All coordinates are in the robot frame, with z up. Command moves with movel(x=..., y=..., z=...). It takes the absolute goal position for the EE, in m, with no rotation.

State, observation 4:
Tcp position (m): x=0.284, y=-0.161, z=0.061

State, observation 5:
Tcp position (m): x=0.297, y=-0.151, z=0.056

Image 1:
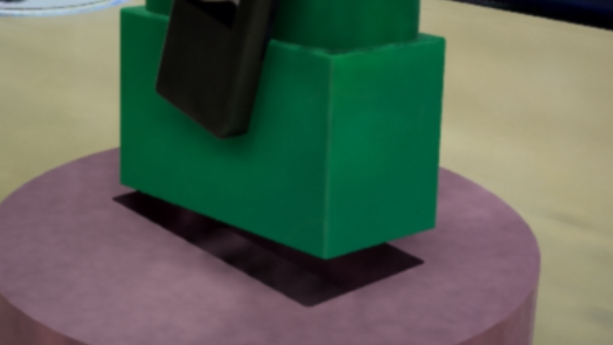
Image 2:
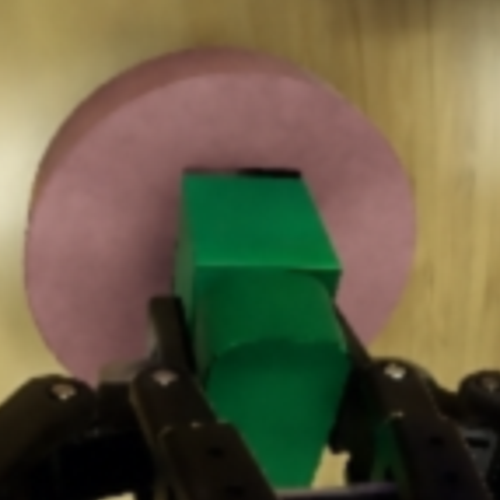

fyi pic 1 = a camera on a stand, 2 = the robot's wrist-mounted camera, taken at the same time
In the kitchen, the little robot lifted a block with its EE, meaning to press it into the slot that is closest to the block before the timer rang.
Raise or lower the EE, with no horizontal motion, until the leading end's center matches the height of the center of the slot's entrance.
movel(x=0.297, y=-0.151, z=0.050)
